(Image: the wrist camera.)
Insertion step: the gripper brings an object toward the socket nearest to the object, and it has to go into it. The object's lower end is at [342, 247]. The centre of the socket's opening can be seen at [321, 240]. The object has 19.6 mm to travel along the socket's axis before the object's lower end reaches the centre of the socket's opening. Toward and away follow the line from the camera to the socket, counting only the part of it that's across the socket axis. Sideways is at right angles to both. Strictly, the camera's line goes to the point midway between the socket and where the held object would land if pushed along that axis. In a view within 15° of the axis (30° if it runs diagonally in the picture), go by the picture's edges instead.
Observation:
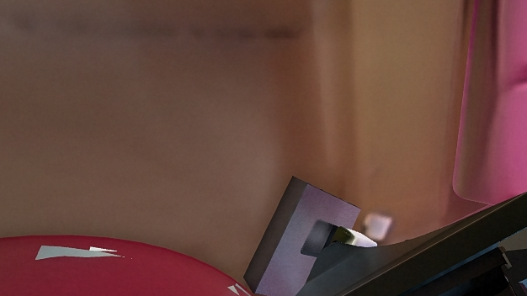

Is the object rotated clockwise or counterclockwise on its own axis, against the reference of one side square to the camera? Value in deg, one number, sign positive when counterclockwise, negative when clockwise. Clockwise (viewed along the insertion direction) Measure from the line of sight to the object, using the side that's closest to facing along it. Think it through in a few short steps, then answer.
Across its leading end, its midline runs from [333, 265] to [351, 229]
Square to the camera, that would run from [330, 264] to [353, 231]
So it's rolled about 13° counterclockwise
Answer: 13
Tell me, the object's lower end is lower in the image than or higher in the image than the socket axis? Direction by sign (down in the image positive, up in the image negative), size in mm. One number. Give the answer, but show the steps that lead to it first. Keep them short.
Leading end at [342, 247], socket at [321, 240]
Gap along the axis ≈ 19.6 mm
Pushed straight in, it lands at [325, 235]
Its miss has a component of 6.4 px up in the image
Scale that way ≈ 1.66 px/mm
Offset = 6.4 / 1.66 = 3.9 mm
Answer: -3.9
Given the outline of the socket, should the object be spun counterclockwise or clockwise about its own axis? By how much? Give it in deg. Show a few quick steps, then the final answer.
Across its leading end, its midline runs from [333, 265] to [351, 229]
Matched to the socket, that would run from [333, 265] to [351, 229]
So it's rolled about 0°
Answer: 0°
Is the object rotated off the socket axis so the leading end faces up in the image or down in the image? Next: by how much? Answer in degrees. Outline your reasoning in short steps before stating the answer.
Leading end at [342, 247]
10 mm back along its center line: [352, 254]
If it were straight, that would be at [351, 254]
The difference has a component of 0.1 px down in the image
At about 1.88 px/mm, that's 0.1 / 1.88 = 0.1 mm
Its back end leans asin(0.1 / 10) = 1° that way, so its leading end points up in the image
Answer: up, 1°
